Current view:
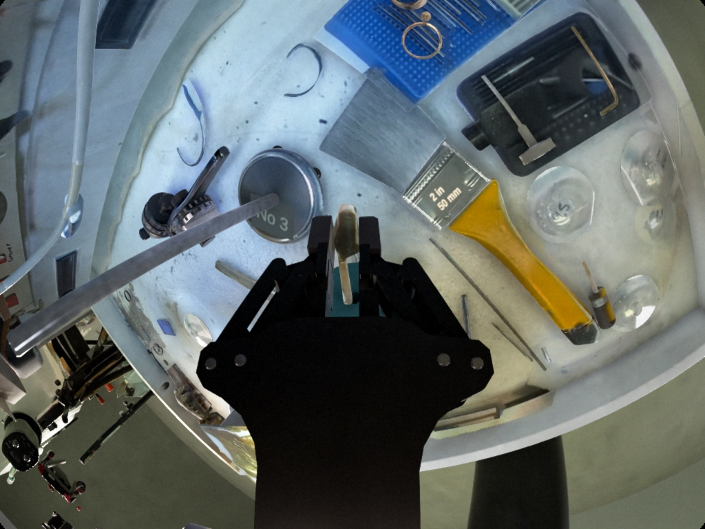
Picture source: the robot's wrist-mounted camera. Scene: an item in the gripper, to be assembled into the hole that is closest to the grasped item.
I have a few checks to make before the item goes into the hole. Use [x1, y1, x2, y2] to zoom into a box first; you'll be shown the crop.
[310, 250, 410, 350]
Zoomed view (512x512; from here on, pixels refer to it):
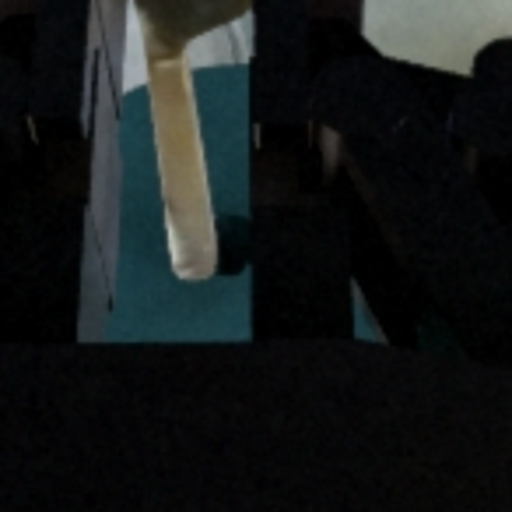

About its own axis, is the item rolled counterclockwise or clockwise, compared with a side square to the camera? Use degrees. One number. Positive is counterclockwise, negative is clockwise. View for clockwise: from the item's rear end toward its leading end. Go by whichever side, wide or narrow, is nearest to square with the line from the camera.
-6

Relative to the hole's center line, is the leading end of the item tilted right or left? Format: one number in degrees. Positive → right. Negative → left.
-5

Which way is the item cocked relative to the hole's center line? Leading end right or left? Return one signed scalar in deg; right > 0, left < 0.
-5

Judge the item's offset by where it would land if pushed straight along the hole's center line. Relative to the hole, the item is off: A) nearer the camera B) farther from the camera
A

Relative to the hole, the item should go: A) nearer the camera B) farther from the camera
B

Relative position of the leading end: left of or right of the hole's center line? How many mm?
3.4 mm left

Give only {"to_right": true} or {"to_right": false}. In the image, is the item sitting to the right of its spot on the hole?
{"to_right": false}

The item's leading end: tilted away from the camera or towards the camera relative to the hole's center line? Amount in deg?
3° towards

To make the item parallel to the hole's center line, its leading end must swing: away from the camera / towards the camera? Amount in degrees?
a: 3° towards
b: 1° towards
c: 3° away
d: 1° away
c

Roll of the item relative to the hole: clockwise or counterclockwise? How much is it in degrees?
19° counterclockwise

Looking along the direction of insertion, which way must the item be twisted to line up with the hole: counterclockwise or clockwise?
clockwise
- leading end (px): [195, 262]
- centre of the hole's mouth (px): [221, 243]
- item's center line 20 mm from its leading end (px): [180, 150]
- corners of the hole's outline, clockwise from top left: [202, 208], [261, 220], [241, 279], [181, 267]
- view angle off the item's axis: 34°
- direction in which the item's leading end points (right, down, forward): [0.07, 0.66, 0.75]
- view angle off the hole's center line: 32°

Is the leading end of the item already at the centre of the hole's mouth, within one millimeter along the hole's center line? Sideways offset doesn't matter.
yes
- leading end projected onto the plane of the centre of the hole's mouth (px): [196, 264]
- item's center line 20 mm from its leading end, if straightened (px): [165, 161]
